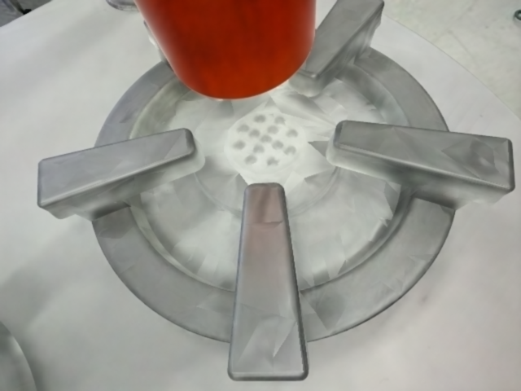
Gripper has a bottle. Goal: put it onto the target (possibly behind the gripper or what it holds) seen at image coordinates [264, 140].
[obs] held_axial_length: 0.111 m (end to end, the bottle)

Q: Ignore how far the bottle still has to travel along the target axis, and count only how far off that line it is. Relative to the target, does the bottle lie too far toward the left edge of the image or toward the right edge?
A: It lies too far toward the left edge.
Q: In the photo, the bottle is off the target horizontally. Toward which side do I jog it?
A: The right side
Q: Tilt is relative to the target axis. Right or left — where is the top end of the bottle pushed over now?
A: It is pushed over to the left.
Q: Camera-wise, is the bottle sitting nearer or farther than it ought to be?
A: farther
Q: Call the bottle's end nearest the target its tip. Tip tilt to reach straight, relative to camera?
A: 5° toward the camera.
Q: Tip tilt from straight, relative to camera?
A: 5° away from the camera.
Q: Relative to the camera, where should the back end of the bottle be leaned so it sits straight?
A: Away from the camera
